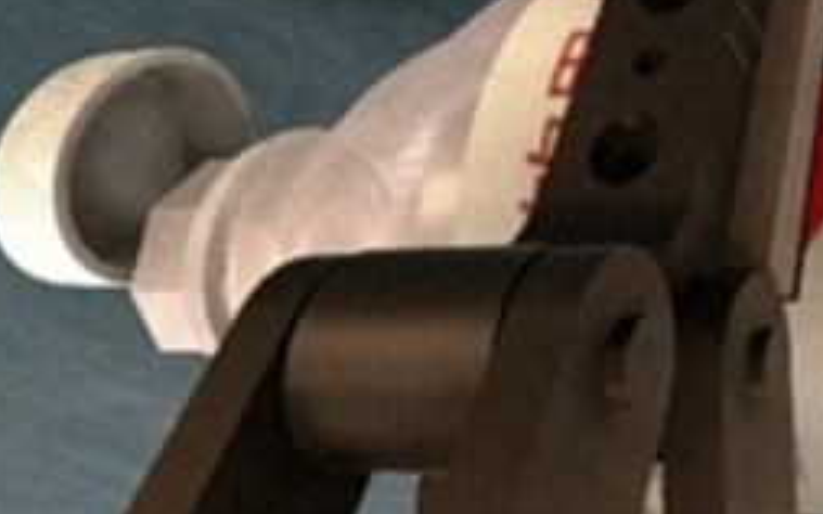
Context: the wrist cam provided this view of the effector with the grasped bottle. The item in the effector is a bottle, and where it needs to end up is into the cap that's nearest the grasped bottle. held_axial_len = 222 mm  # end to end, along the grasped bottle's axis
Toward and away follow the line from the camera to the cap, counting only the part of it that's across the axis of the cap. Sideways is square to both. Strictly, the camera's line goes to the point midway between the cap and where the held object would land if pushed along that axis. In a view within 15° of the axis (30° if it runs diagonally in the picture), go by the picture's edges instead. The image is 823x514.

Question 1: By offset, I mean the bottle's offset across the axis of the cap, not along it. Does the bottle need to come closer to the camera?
Yes.
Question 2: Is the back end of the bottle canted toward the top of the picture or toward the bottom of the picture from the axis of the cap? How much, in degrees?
up, 2°
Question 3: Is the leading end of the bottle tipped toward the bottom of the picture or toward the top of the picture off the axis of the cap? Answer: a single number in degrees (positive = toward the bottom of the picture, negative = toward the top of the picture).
2
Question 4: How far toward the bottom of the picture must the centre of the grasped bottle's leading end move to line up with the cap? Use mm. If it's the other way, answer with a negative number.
-12.4
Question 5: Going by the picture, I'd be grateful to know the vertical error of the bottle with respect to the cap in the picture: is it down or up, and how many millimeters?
Down, 12.4 mm
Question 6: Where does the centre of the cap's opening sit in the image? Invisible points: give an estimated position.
(161, 162)
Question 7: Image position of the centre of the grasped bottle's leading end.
(213, 254)
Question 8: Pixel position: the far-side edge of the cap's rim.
(241, 164)
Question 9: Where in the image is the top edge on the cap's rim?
(182, 61)
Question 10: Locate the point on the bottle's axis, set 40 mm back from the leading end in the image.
(438, 244)
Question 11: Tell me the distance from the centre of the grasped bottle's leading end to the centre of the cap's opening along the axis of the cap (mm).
2.3 mm
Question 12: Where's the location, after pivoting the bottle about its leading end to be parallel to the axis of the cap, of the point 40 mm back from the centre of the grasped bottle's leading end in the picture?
(439, 253)
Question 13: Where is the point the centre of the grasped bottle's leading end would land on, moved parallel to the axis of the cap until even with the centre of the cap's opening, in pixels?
(201, 254)
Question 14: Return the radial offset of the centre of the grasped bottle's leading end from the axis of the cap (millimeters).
15.8 mm
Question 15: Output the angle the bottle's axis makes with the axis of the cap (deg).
2°
